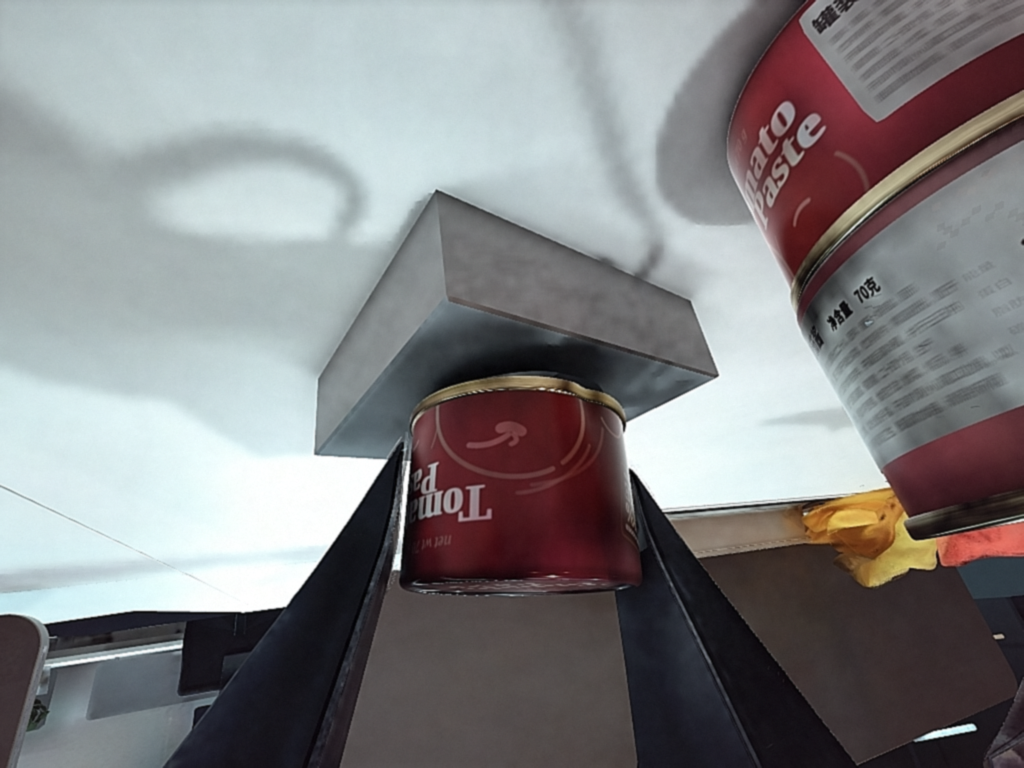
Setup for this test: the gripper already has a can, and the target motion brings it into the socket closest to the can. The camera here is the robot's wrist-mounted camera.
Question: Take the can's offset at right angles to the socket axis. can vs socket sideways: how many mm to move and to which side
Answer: 1.0 mm, left
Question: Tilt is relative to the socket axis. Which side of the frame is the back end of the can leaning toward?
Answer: Left
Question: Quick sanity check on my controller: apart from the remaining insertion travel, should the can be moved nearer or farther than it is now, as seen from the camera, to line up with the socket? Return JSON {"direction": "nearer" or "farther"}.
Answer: {"direction": "farther"}
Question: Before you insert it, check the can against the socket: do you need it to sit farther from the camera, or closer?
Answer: Farther
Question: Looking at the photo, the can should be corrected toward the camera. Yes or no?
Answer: No
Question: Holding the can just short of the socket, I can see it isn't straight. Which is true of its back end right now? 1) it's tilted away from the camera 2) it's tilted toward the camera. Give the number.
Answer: 2
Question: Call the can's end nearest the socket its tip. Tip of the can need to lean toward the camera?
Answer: Yes
